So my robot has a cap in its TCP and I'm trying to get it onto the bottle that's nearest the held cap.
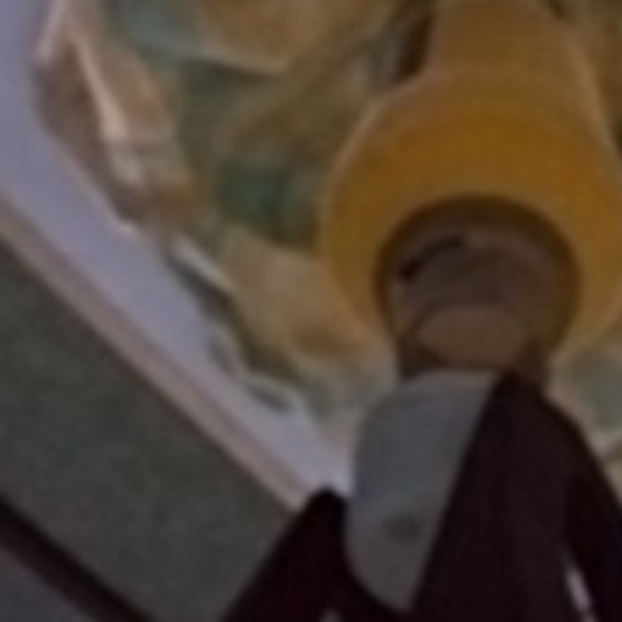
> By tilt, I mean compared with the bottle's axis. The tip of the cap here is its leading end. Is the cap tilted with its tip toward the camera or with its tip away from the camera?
It's tilted 8° with its tip toward the camera.

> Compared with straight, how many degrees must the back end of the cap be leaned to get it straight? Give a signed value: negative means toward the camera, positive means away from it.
-8°

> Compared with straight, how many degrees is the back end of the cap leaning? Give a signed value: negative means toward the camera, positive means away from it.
+8°
